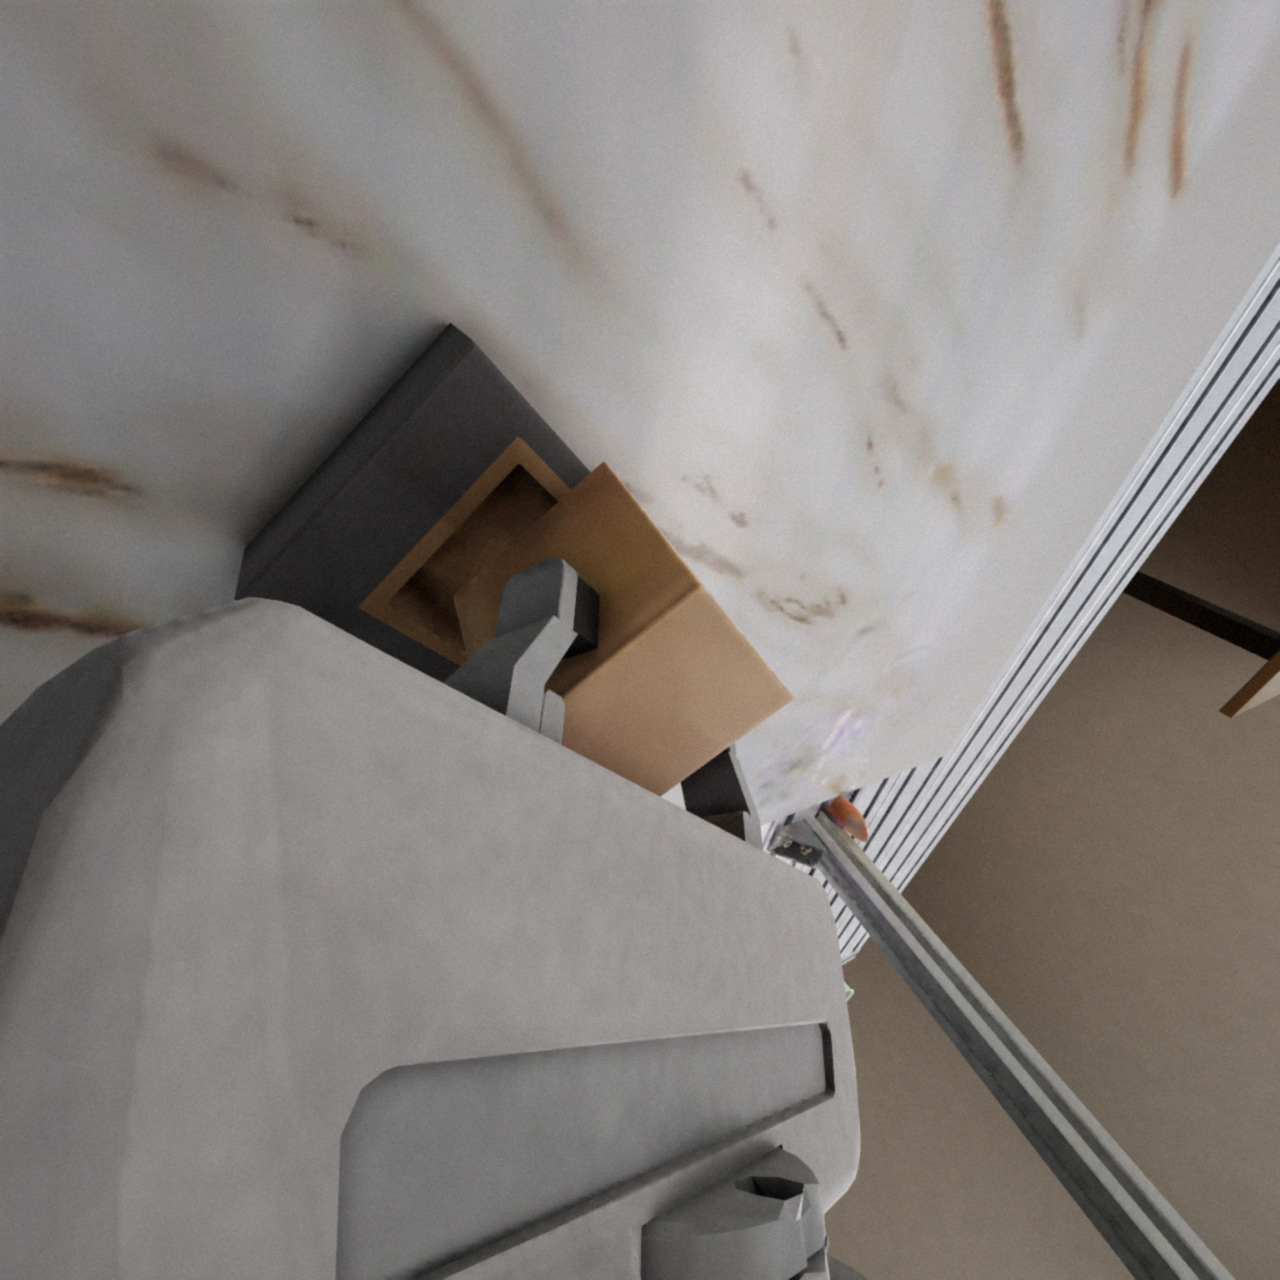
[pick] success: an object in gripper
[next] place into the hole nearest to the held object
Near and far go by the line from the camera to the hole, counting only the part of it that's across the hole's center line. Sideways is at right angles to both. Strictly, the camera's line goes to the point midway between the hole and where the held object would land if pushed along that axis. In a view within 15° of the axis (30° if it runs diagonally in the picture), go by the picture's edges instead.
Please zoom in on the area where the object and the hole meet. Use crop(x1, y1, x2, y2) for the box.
crop(220, 160, 850, 790)
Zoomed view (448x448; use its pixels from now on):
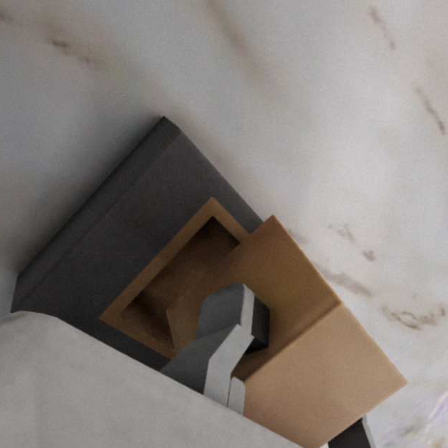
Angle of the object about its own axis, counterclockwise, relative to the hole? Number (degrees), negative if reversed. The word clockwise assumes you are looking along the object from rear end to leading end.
-1
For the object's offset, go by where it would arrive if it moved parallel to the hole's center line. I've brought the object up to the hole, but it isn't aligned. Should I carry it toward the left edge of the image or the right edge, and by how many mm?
The left edge, 19.2 mm
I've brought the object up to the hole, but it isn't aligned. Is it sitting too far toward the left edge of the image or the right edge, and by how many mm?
The right edge, 19.2 mm
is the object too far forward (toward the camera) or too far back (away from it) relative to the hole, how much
too far forward, 1.0 mm
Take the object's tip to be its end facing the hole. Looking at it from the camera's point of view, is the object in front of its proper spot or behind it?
front
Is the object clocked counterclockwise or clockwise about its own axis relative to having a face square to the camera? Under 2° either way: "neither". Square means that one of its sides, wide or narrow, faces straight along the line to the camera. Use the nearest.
counterclockwise
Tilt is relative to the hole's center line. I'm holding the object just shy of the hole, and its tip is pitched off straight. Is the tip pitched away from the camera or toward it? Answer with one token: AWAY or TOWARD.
TOWARD
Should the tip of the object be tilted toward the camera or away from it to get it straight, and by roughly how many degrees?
Away from the camera, 2°
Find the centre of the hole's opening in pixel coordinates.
[213, 305]
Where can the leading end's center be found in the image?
[261, 304]
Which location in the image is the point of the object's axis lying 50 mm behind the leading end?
[300, 380]
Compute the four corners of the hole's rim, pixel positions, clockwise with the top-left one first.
[212, 215], [294, 295], [214, 373], [115, 316]
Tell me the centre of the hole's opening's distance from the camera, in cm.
19.5 cm
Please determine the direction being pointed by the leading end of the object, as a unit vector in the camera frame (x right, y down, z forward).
[-0.36, -0.63, 0.69]
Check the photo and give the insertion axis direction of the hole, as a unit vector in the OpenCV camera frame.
[-0.43, -0.56, 0.71]
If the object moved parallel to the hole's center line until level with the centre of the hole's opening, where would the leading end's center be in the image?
[245, 283]
